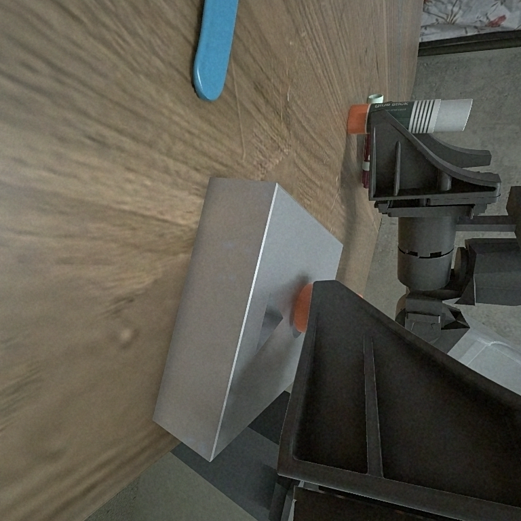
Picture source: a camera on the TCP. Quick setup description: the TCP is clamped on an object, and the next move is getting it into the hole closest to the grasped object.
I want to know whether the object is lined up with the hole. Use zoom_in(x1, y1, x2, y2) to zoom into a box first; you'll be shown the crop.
zoom_in(220, 230, 370, 380)
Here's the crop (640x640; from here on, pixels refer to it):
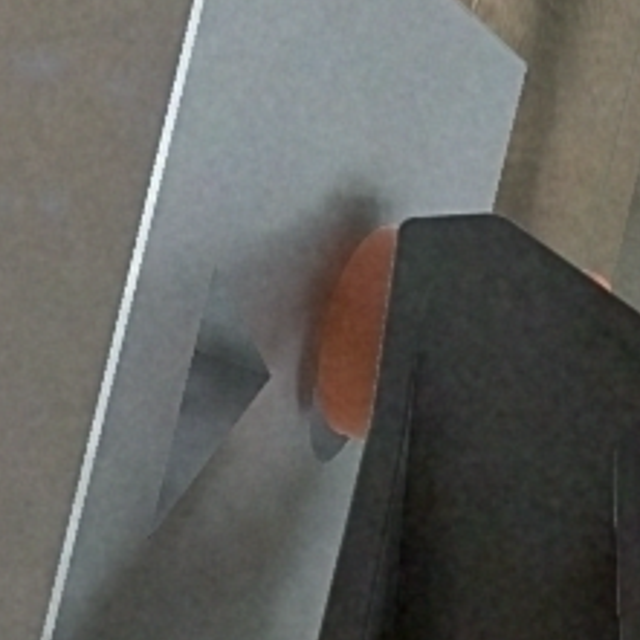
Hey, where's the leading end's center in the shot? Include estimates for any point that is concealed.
(370, 328)
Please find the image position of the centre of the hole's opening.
(355, 352)
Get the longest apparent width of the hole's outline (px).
226 px
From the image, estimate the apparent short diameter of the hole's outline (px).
60 px
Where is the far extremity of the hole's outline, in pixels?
(382, 360)
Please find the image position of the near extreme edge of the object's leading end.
(327, 314)
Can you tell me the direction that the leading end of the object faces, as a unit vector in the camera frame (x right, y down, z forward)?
[-0.81, -0.17, 0.57]
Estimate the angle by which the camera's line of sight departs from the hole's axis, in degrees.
75°
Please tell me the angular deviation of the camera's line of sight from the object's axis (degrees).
68°
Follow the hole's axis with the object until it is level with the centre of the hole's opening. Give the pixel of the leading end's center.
(337, 318)
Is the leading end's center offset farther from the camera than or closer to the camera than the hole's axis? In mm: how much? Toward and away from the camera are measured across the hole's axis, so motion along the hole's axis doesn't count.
closer, 13 mm
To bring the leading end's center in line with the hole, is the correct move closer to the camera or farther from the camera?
farther
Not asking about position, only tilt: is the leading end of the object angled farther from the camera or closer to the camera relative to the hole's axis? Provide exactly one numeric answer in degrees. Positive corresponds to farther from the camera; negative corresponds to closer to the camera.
8
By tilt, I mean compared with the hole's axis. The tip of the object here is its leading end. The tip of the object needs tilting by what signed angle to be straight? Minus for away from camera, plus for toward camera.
+8°
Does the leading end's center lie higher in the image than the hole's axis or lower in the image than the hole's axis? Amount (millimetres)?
higher, 4 mm
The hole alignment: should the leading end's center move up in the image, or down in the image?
down
